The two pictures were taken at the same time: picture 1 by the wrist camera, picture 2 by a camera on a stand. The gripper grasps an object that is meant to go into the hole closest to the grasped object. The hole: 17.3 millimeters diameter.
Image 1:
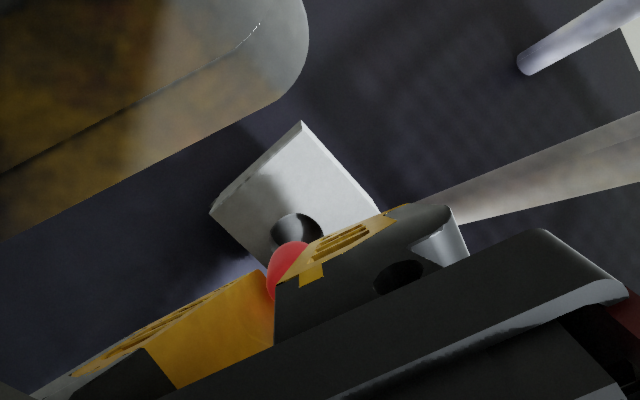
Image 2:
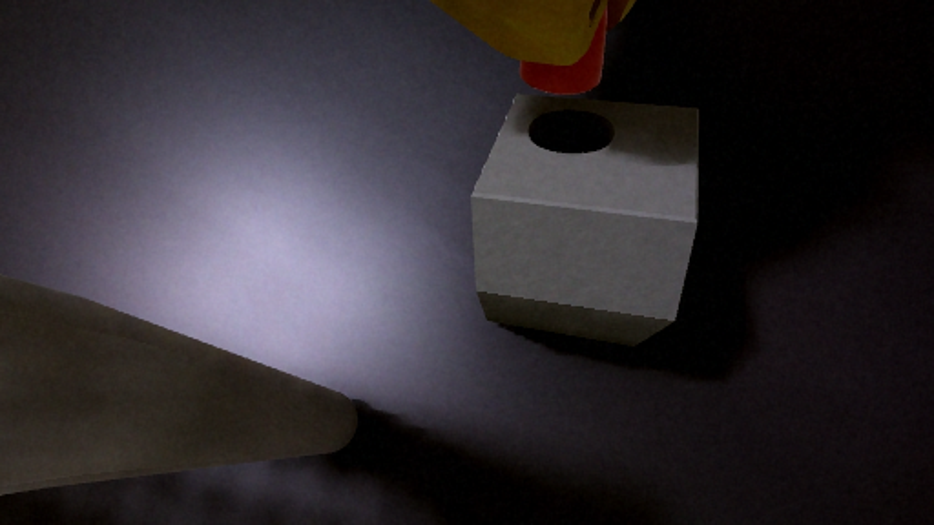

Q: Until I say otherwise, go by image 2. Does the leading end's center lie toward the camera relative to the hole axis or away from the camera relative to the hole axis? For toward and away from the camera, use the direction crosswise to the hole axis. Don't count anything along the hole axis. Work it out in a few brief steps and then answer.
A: Image 2: leading end at (559, 76), hole at (571, 130)
Image 1: leading end at (296, 266), hole at (296, 239)
Let g be the gap along the axis, d the offset away from image 2's camera, and s the offset to the right in image 2
s ≈ -2.9 mm
In image 2 it looks 10.5 mm out along the axis: 0.87 g + 0.5 d + 0.01 s = 10.5
In image 1 it looks -0.1 mm across the axis (right is positive): -0.66 d - 0.75 s = -0.1
Solving: g = 10.1 mm, d = 3.4 mm
=> away
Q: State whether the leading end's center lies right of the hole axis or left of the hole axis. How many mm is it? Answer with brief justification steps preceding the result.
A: Leading end at (559, 76), hole at (571, 130)
Gap along the axis ≈ 10.1 mm
Pushed straight in, it lands at (557, 122)
Its miss has a component of 14.1 px left
Scale that way ≈ 4.92 px/mm
Offset = 14.1 / 4.92 = 2.9 mm
=> left, 2.9 mm
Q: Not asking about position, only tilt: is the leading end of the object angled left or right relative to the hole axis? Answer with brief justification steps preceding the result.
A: Leading end at (559, 76)
10 mm back along its center line: (566, 26)
If it were straight, that would be at (562, 26)
The difference has a component of 4.1 px right
At about 5.39 px/mm, that's 4.1 / 5.39 = 0.8 mm
Its back end leans asin(0.8 / 10) = 5° that way, so its leading end points left
=> left
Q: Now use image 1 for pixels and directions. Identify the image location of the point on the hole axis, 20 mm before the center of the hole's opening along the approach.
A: (296, 266)
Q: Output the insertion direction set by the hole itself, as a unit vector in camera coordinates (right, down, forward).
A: [-0.06, -0.29, 0.96]
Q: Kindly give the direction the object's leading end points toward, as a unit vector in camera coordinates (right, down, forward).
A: [-0.01, -0.23, 0.97]
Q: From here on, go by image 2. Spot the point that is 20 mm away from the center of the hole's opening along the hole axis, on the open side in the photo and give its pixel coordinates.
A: (577, 34)
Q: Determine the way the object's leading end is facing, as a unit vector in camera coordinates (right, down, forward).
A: [-0.03, 0.74, 0.67]
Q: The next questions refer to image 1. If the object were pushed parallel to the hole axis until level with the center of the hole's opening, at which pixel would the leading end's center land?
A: (296, 252)
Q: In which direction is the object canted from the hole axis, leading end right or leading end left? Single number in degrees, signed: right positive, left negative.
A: 3
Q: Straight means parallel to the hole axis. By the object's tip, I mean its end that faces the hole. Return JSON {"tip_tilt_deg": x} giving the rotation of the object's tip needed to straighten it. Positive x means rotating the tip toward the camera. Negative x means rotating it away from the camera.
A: {"tip_tilt_deg": 3}
